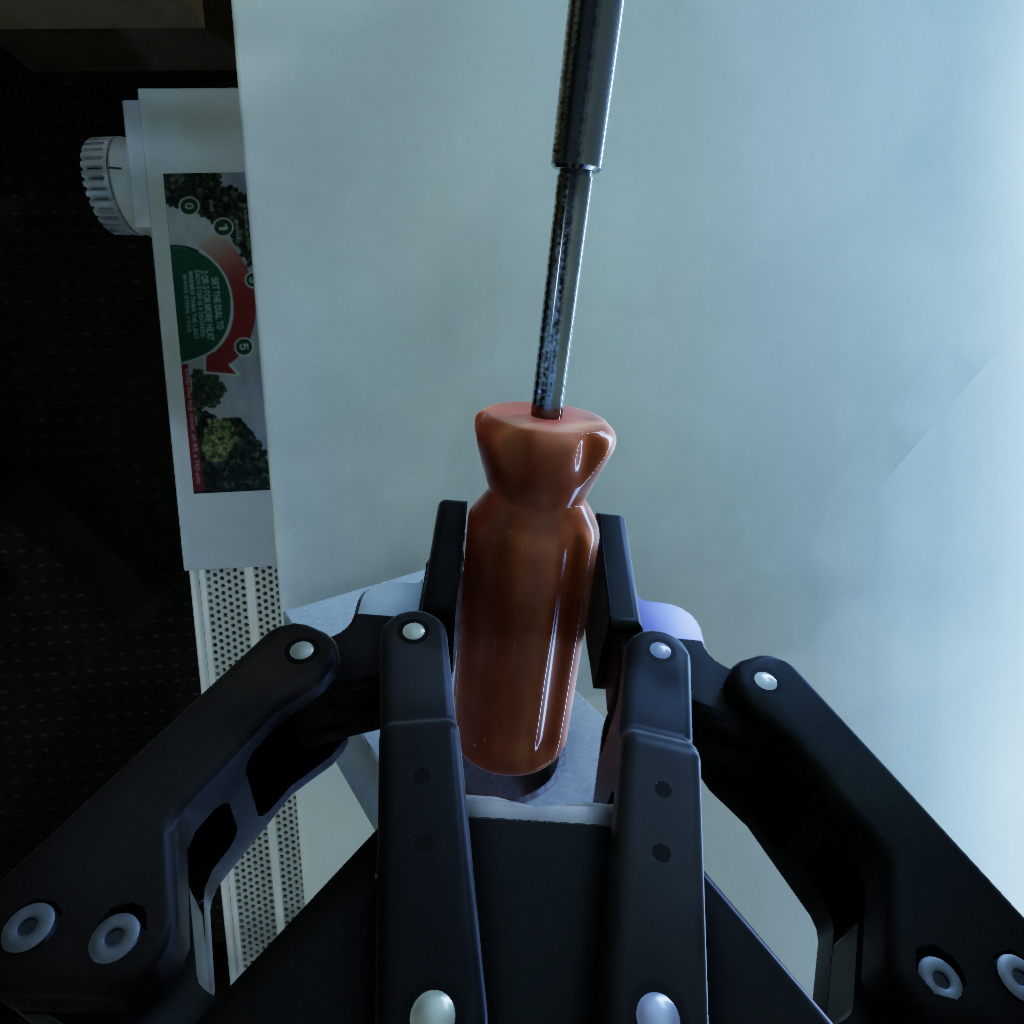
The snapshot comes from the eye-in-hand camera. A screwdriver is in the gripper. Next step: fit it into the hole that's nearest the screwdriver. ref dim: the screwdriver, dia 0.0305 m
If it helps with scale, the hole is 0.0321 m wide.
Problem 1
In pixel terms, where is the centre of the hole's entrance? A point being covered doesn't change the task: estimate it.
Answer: (499, 745)
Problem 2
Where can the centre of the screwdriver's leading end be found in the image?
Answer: (506, 739)
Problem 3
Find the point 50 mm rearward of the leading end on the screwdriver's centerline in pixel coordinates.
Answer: (527, 571)
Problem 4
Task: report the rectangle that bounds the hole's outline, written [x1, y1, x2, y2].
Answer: [438, 700, 558, 799]
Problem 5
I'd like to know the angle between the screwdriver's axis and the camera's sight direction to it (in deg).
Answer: 48.0°
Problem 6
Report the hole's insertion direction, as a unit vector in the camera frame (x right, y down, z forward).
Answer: [-0.11, 0.87, 0.49]
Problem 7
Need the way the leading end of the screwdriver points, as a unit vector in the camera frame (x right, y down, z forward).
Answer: [-0.10, 0.92, 0.38]
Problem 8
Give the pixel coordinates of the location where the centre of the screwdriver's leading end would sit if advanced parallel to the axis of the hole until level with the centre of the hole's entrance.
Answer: (505, 747)
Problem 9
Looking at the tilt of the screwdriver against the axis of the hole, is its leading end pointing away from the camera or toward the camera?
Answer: toward
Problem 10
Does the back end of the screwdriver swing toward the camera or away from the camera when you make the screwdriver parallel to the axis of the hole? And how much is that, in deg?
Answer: toward, 6.4°
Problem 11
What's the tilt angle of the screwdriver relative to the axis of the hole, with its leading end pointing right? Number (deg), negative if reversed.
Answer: 1.5
